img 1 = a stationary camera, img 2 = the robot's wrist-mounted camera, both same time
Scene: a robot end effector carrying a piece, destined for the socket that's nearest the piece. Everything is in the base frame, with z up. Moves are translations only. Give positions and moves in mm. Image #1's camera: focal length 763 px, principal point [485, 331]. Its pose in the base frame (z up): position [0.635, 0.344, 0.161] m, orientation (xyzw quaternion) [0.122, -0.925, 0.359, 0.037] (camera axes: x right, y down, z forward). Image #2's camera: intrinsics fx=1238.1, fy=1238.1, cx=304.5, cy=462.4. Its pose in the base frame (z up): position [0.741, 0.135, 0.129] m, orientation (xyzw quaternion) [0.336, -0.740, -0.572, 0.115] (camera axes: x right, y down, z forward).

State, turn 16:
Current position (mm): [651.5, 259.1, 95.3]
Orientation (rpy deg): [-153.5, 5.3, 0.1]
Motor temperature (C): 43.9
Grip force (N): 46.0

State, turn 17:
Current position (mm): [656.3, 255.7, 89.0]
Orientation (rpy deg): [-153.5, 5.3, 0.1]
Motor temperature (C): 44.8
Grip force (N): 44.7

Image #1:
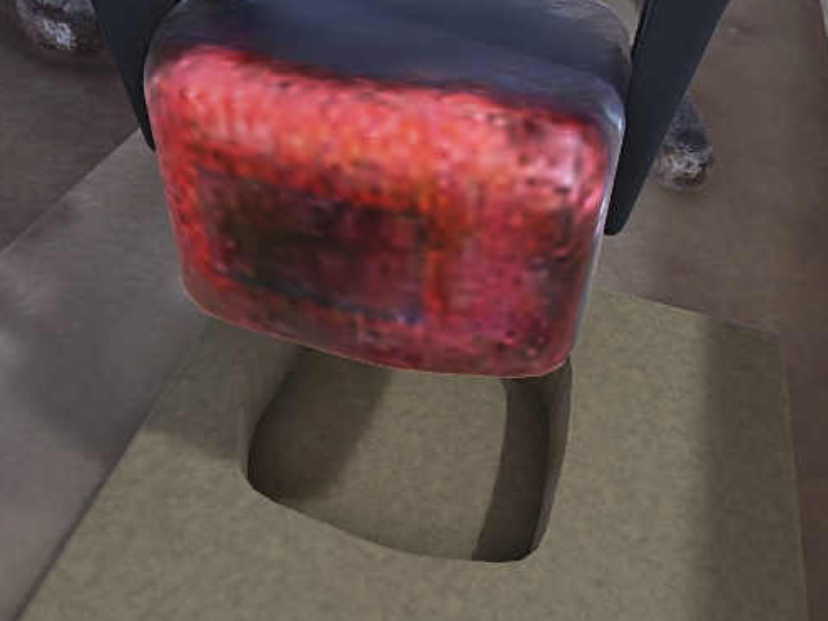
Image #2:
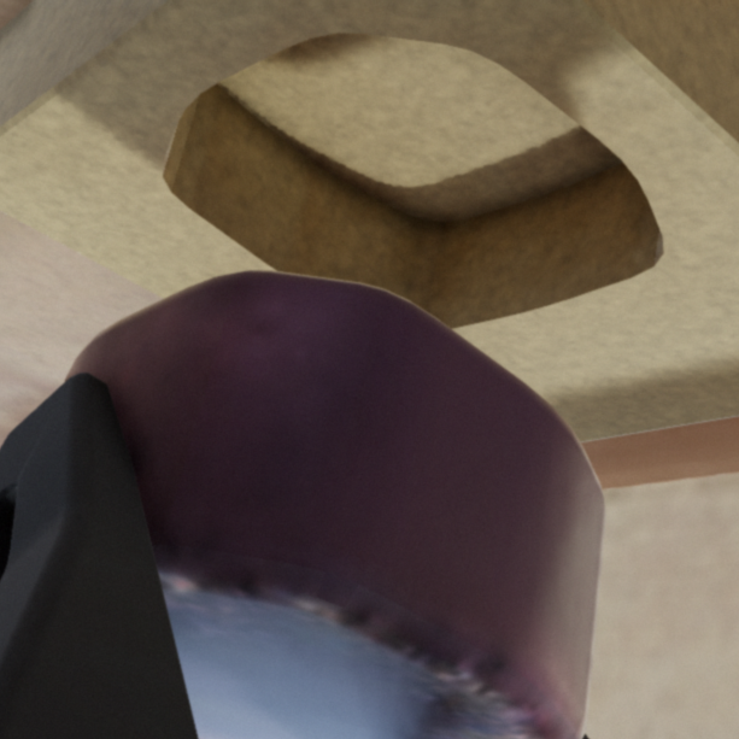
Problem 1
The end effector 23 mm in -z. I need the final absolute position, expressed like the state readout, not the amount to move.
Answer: [656.3, 255.7, 66.0]

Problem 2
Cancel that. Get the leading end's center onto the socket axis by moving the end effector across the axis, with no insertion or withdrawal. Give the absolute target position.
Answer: [650.8, 257.1, 89.0]

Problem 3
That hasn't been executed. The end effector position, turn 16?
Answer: [651.5, 259.1, 95.3]
